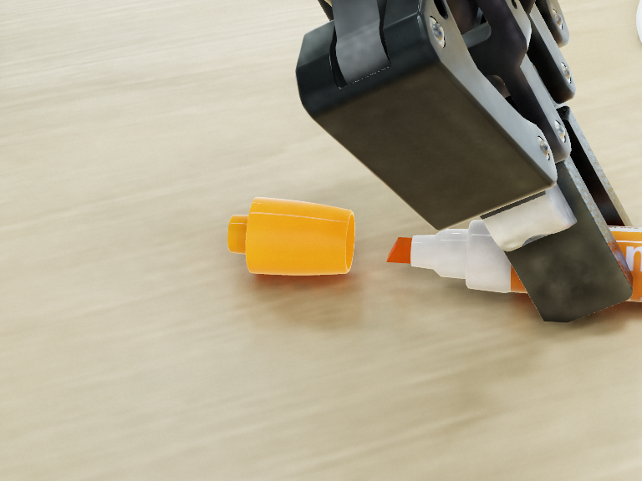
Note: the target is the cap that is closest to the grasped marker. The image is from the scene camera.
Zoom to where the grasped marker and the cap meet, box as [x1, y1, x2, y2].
[310, 180, 520, 390]
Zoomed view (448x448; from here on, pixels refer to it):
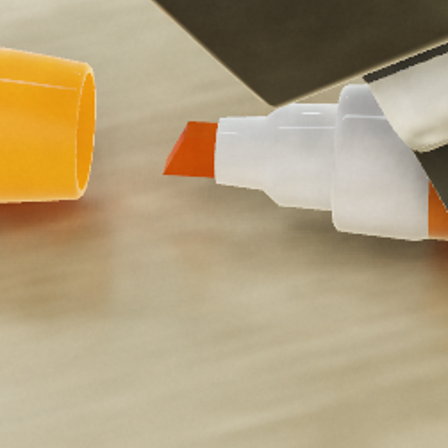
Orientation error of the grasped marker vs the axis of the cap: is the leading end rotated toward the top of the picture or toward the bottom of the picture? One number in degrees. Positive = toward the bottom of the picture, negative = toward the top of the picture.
1
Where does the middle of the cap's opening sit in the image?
[85, 131]
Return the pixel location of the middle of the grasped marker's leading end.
[164, 155]
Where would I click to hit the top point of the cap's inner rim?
[89, 72]
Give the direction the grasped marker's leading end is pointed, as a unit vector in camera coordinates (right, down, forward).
[-0.98, -0.06, 0.16]
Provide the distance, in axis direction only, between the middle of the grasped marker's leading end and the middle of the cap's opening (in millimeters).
8.7
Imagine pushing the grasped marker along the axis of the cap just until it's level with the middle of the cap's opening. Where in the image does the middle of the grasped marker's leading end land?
[86, 149]
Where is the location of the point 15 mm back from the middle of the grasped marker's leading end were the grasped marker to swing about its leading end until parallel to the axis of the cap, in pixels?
[300, 164]
